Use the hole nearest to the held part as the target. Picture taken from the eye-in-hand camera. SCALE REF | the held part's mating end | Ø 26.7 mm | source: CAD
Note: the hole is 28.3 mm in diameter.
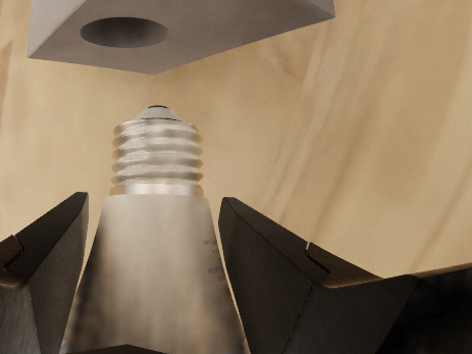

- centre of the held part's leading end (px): (158, 108)

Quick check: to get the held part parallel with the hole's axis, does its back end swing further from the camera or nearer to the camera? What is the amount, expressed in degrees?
11.0 degrees further

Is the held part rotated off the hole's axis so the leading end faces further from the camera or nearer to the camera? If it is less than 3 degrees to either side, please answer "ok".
further

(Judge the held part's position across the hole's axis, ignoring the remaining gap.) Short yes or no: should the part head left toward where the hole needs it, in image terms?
Yes

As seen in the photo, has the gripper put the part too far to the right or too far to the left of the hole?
It has put it too far to the right.
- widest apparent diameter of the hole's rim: 90 px
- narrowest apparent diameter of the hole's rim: 31 px

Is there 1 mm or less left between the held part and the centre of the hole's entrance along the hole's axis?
no
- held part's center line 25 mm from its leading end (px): (156, 191)
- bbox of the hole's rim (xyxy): [79, 17, 169, 47]
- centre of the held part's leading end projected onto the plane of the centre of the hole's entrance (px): (157, 33)

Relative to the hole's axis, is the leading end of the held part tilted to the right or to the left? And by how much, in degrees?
0.8 degrees right
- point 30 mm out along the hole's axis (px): (123, 128)
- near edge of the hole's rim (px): (122, 17)
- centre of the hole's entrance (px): (124, 34)
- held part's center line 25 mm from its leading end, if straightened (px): (157, 191)
